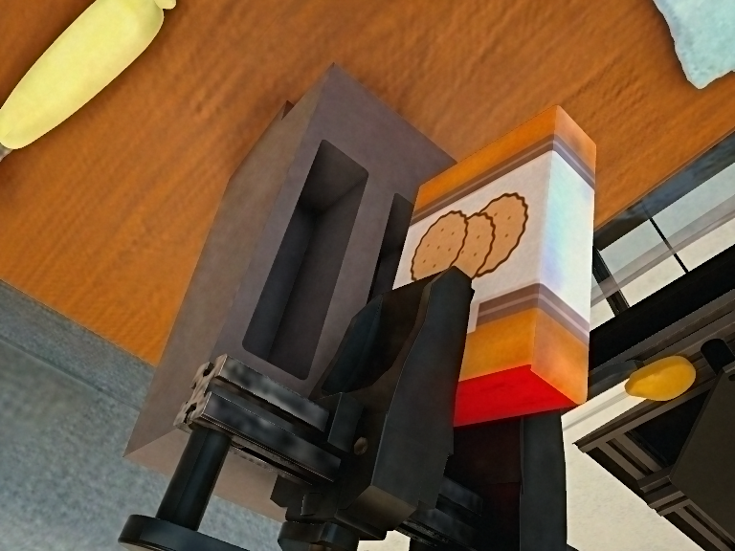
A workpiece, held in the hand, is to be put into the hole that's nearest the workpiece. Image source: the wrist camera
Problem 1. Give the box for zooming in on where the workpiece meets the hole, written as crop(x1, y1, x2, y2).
crop(240, 101, 690, 551)
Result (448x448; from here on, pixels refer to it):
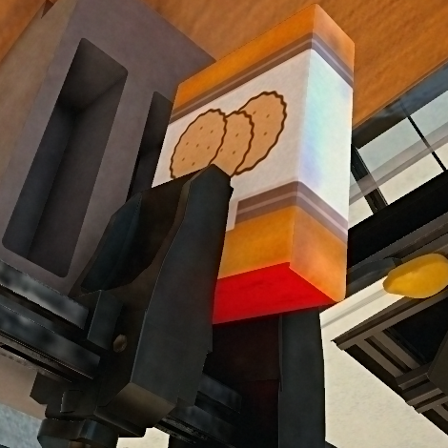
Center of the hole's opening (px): (155, 196)
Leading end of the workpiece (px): (174, 195)
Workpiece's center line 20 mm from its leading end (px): (230, 172)
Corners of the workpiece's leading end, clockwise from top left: (177, 82), (216, 114), (170, 334), (117, 304)
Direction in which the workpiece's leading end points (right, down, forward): [-0.63, 0.31, 0.71]
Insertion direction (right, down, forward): [-0.60, 0.38, 0.70]
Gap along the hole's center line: 8.1 mm
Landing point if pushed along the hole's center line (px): (155, 206)

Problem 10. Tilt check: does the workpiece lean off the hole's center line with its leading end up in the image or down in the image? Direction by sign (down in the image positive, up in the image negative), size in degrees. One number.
-4

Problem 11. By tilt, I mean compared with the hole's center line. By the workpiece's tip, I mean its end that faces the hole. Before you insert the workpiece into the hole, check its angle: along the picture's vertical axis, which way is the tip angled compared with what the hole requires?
Up

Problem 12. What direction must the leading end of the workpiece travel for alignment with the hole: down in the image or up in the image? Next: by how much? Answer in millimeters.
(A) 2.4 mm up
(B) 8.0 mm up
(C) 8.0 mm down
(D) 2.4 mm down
A

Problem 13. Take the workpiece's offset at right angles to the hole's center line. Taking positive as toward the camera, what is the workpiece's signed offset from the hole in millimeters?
+2.1 mm

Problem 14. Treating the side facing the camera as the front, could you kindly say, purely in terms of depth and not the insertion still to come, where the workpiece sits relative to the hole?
In front of it

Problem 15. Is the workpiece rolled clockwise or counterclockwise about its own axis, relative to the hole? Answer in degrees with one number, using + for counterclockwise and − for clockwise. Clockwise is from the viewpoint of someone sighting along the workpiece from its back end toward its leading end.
0
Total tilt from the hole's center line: 4 degrees
